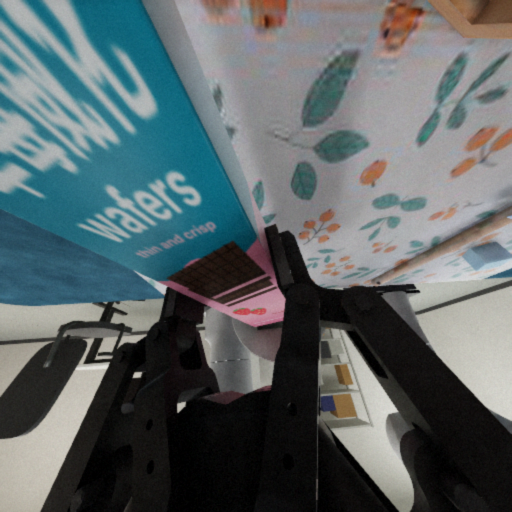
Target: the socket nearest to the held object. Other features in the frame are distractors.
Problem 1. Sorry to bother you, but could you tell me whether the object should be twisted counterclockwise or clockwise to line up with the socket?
Clockwise
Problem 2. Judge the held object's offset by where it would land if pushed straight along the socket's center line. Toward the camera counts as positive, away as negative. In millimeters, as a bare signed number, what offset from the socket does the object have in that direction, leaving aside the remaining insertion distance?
-3
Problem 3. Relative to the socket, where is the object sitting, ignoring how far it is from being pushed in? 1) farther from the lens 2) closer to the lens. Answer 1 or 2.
1
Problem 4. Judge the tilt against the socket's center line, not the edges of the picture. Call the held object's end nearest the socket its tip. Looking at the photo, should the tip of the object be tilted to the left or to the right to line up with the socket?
To the left.
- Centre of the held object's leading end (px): [273, 301]
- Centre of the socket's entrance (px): [276, 306]
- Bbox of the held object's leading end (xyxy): [250, 277, 302, 327]
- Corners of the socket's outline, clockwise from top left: [253, 290], [296, 284], [304, 325], [255, 330]
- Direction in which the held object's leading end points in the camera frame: [0.34, 0.51, 0.79]
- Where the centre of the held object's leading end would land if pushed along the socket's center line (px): [274, 303]
